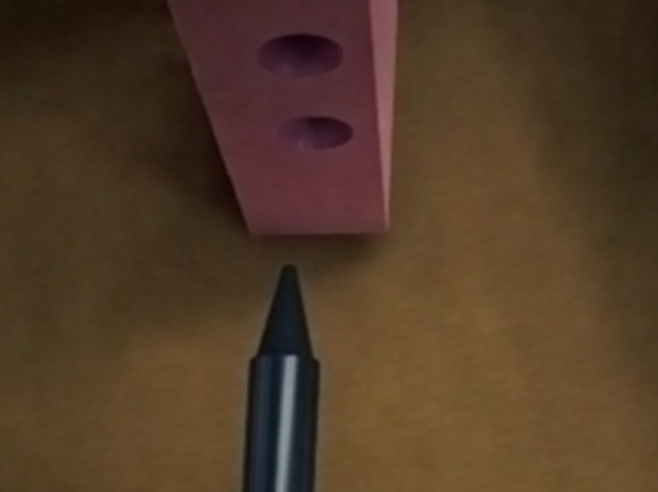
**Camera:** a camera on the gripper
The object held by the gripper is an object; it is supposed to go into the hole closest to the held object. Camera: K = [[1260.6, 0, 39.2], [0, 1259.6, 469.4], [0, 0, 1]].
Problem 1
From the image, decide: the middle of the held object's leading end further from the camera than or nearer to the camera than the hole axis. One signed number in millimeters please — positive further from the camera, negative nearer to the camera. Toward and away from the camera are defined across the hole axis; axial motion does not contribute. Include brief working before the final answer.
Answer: Leading end at (289, 265), hole at (299, 56)
Gap along the axis ≈ 29.9 mm
Pushed straight in, it lands at (300, 71)
Its miss has a component of 14.7 px further from the camera
Scale that way ≈ 3.37 px/mm
Offset = 14.7 / 3.37 = 4.4 mm
Answer: 4.4

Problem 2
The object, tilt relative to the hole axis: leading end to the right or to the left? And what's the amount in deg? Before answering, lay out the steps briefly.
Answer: Leading end at (289, 265)
20 mm back along its center line: (282, 401)
If it were straight, that would be at (281, 401)
The difference has a component of 1.0 px to the right
At about 7.25 px/mm, that's 1.0 / 7.25 = 0.1 mm
Its tail end leans asin(0.1 / 20) = 0° that way
Answer: 0°
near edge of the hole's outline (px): (301, 33)
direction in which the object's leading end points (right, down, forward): [0.08, -0.98, 0.17]
